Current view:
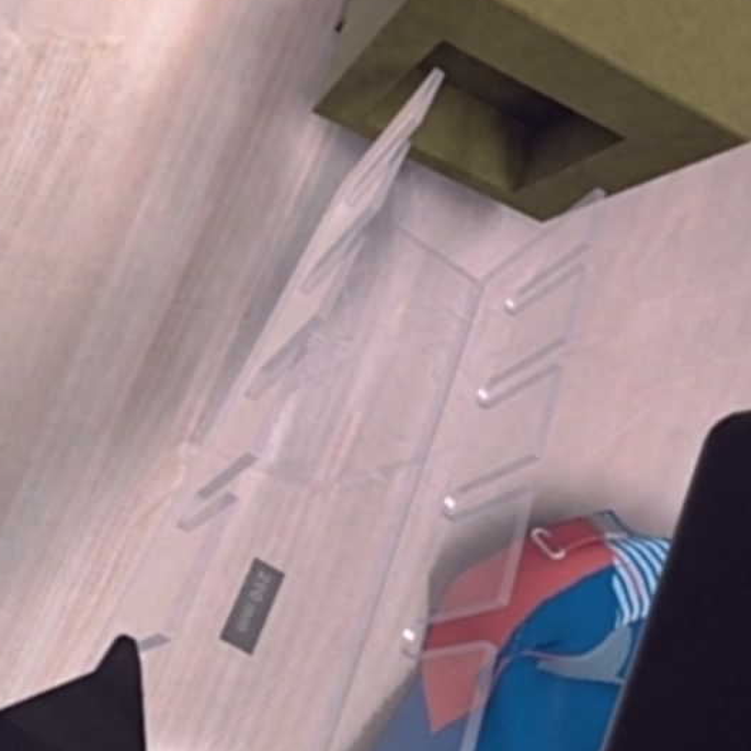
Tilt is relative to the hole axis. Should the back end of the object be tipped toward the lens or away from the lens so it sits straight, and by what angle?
Away from the lens, 24°
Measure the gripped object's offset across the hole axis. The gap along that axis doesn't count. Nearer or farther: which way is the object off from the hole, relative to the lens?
Farther
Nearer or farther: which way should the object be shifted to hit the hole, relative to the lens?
Nearer
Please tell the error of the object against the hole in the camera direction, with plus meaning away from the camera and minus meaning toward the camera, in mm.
+2.8 mm
